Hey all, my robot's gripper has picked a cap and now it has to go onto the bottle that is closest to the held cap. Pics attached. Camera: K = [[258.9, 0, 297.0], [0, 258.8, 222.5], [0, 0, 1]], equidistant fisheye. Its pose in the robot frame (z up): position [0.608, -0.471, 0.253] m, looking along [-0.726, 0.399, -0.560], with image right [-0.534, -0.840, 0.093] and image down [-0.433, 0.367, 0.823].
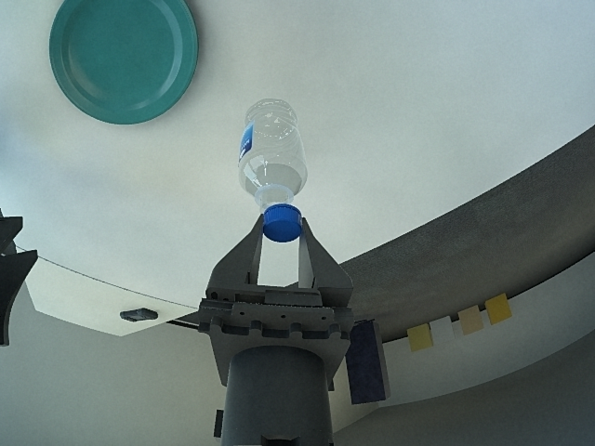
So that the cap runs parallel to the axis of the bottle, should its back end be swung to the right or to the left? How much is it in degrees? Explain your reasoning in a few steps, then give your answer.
Leading end at [282, 216]
10 mm back along its center line: [282, 226]
If it were straight, that would be at [283, 227]
The difference has a component of 0.9 px to the left
At about 1.32 px/mm, that's 0.9 / 1.32 = 0.7 mm
Its back end leans asin(0.7 / 10) = 4° that way, so its leading end points to the right
So: Right, 4 degrees
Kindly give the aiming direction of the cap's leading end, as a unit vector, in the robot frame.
[-0.10, -0.01, -0.99]
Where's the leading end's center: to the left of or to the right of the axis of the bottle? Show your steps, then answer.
Leading end at [282, 216], bottle at [274, 210]
Gap along the axis ≈ 4.3 mm
Pushed straight on, it lands at [282, 212]
Its miss has a component of 7.3 px to the right
Scale that way ≈ 1.27 px/mm
Offset = 7.3 / 1.27 = 5.7 mm
So: Right
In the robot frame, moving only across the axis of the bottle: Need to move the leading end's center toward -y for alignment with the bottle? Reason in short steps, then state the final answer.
Move to the right ≈ -5.7 mm, along [-0.55, -0.83, 0.00]
Move further from the camera ≈ -3.1 mm, along [-0.83, 0.55, 0.00]
y: -5.7 × -0.83 + -3.1 × 0.55 = 3.0 mm
So: No
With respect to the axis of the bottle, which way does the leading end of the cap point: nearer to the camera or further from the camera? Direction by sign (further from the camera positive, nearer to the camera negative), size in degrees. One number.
5
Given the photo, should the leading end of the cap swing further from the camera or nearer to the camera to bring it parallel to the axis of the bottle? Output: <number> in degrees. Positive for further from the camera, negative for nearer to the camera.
-5
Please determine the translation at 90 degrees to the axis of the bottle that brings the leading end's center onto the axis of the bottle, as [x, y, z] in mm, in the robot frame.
[5.7, 3.0, 0.0]
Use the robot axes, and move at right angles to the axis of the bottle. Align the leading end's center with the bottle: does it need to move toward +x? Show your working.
Move to the right ≈ -5.7 mm, along [-0.55, -0.83, 0.00]
Move further from the camera ≈ -3.1 mm, along [-0.83, 0.55, 0.00]
x: -5.7 × -0.55 + -3.1 × -0.83 = 5.7 mm
So: Yes
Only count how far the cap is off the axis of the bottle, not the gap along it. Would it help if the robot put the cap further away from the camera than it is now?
No
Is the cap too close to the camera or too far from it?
Too far
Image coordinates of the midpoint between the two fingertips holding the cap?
[283, 221]
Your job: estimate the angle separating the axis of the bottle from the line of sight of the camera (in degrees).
53 degrees
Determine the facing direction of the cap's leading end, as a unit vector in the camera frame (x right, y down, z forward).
[-0.03, -0.78, 0.63]
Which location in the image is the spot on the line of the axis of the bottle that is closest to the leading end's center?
[275, 214]
